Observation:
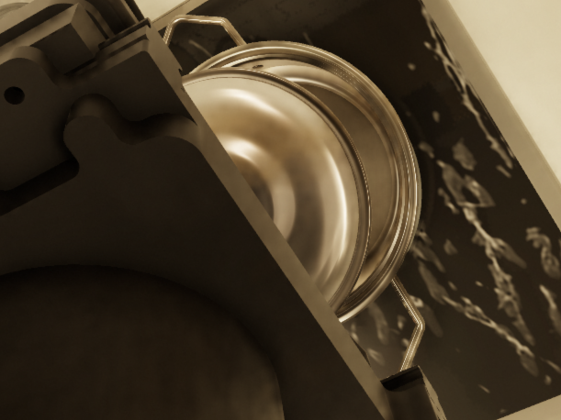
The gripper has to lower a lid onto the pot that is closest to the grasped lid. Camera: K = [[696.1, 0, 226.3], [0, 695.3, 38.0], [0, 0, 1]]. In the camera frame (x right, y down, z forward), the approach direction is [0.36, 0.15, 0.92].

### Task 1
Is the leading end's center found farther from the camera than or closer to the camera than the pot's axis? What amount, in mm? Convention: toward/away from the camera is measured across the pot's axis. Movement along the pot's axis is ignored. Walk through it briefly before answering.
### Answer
Leading end at (227, 207), pot at (268, 184)
Gap along the axis ≈ 17.7 mm
Pushed straight on, it lands at (246, 203)
Its miss has a component of 24.8 px farther from the camera
Scale that way ≈ 2.75 px/mm
Offset = 24.8 / 2.75 = 9.0 mm
Answer: farther, 9.0 mm
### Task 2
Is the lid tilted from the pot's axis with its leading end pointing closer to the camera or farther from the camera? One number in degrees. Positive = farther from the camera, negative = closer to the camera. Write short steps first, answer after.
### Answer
Leading end at (227, 207)
10 mm back along its center line: (219, 209)
If it were straight, that would be at (216, 209)
The difference has a component of 3.4 px closer to the camera
At about 3.01 px/mm, that's 3.4 / 3.01 = 1.1 mm
Its rear end leans asin(1.1 / 10) = 6° that way, so its leading end points farther from the camera
Answer: 6
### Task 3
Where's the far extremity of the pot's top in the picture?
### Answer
(139, 206)
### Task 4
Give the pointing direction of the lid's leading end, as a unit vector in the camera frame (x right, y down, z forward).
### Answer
[0.25, 0.17, 0.95]
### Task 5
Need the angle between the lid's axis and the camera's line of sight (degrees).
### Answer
15 degrees
